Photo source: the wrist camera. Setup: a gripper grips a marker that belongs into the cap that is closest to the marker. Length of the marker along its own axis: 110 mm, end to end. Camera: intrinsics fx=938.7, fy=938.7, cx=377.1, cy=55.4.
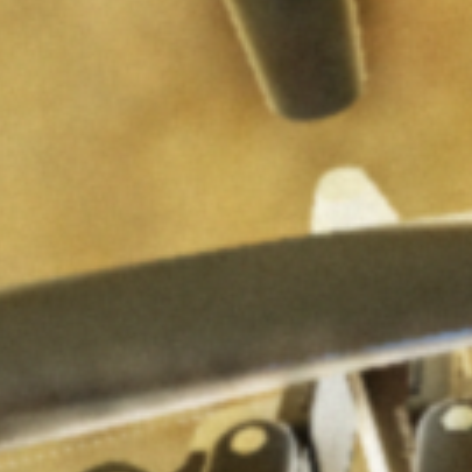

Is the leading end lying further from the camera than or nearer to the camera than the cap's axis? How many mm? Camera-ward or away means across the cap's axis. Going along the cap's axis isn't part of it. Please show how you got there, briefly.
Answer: Leading end at (342, 184), cap at (317, 92)
Gap along the axis ≈ 12.0 mm
Pushed straight in, it lands at (324, 120)
Its miss has a component of 29.2 px nearer to the camera
Scale that way ≈ 3.4 px/mm
Offset = 29.2 / 3.4 = 8.6 mm
Answer: Nearer, 8.6 mm
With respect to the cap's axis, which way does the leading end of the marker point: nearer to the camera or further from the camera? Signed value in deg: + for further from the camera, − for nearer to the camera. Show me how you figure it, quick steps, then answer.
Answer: Leading end at (342, 184)
50 mm back along its center line: (395, 386)
If it were straight, that would be at (402, 404)
The difference has a component of 17.9 px further from the camera
At about 4.38 px/mm, that's 17.9 / 4.38 = 4.1 mm
Its rear end leans asin(4.1 / 50) = 5° that way, so its leading end points nearer to the camera
Answer: -5
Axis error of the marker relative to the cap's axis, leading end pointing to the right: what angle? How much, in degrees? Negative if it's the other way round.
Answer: 0
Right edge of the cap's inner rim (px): (362, 80)
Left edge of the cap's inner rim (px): (271, 105)
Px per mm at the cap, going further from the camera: 3.2
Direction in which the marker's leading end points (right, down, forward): [-0.17, -0.82, -0.55]
